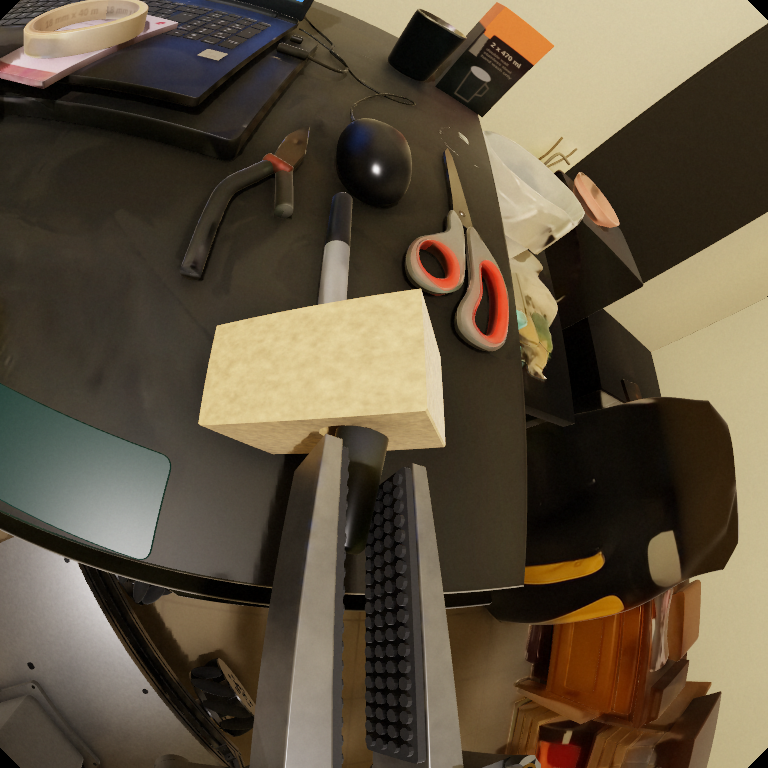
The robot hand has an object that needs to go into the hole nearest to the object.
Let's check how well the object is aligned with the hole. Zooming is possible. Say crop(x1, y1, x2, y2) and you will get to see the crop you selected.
crop(270, 380, 460, 570)
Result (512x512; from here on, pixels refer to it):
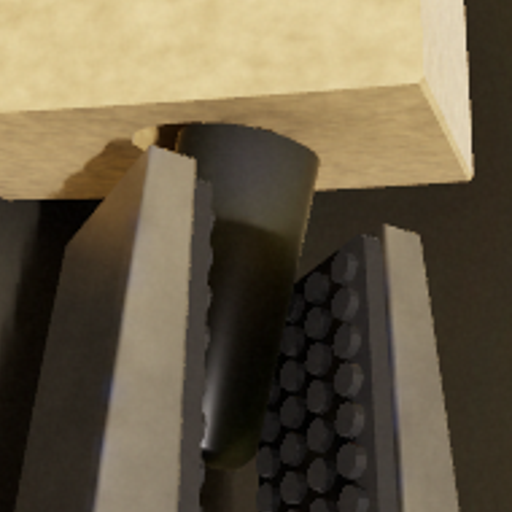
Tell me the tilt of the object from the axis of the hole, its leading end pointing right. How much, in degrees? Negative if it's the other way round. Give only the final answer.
11
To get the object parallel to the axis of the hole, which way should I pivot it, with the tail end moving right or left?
right
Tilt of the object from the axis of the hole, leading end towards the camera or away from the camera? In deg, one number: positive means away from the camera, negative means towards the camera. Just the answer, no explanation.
4
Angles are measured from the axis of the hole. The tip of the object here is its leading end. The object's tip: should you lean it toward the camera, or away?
toward
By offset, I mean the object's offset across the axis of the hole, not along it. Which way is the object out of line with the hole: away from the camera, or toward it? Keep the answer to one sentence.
It is out of line toward the camera.
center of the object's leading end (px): x=249, y=149
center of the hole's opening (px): x=211, y=143
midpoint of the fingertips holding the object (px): x=238, y=270
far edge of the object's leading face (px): x=246, y=169
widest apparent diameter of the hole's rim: 160 px
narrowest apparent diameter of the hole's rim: 39 px
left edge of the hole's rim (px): x=131, y=140
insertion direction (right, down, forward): [0.00, -0.93, 0.37]
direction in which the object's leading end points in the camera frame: [0.18, -0.88, 0.43]
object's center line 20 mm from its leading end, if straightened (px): x=246, y=337
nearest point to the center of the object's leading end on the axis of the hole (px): x=210, y=161
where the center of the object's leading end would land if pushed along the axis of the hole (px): x=249, y=130
